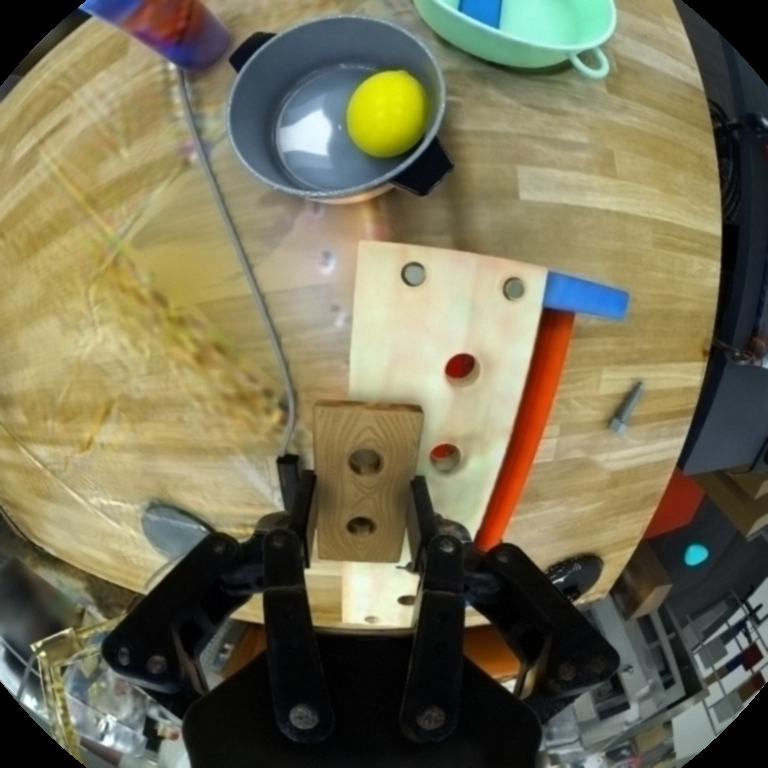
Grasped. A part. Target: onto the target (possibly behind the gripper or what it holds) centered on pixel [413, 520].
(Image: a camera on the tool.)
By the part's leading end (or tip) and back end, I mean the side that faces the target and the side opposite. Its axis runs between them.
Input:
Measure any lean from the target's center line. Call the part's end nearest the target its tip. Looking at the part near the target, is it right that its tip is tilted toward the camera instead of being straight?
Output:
No

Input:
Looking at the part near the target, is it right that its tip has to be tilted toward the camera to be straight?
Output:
Yes

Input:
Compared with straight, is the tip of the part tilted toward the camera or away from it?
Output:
The tip is tilted 2° away from the camera.

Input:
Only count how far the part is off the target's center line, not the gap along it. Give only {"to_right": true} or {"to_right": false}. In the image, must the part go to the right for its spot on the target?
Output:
{"to_right": true}

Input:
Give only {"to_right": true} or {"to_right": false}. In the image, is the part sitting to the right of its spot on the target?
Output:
{"to_right": false}

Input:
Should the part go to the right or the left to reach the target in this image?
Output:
The right

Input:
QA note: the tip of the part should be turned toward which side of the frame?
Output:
Right

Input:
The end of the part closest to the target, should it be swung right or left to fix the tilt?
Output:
It should be swung right.

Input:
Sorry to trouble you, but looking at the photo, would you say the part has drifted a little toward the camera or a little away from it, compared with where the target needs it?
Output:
toward

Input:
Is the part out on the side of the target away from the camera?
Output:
No
